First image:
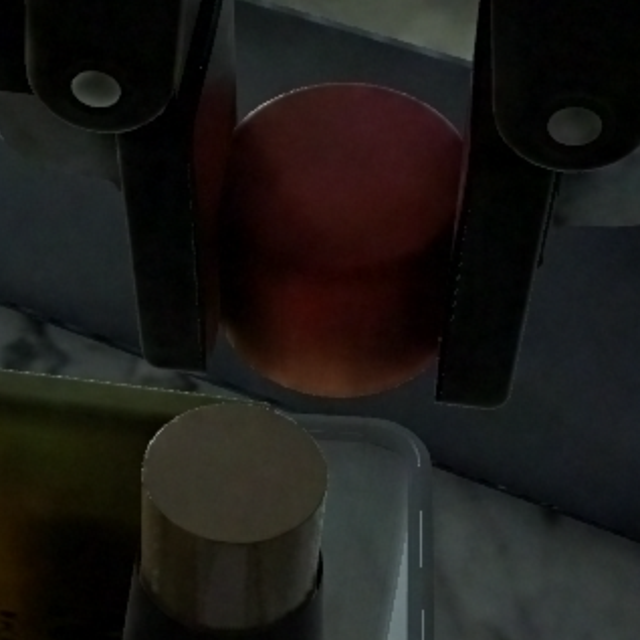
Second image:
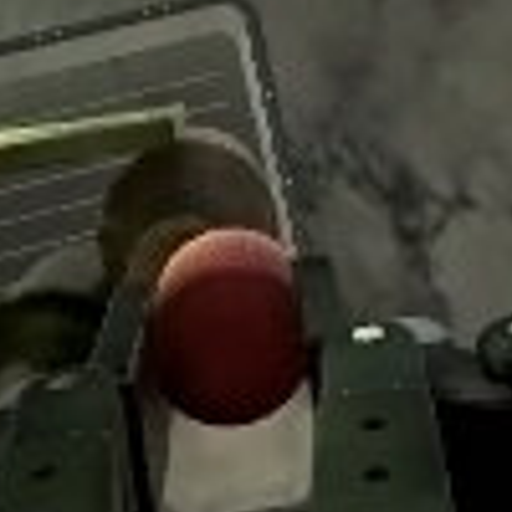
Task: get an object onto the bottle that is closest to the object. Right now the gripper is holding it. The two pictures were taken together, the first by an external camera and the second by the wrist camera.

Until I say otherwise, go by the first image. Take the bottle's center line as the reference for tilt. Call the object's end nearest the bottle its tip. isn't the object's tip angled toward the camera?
no
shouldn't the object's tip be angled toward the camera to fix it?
yes
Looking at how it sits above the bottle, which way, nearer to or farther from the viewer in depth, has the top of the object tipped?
Toward the viewer
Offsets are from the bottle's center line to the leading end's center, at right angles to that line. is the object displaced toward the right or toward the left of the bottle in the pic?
toward the right
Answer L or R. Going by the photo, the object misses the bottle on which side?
R
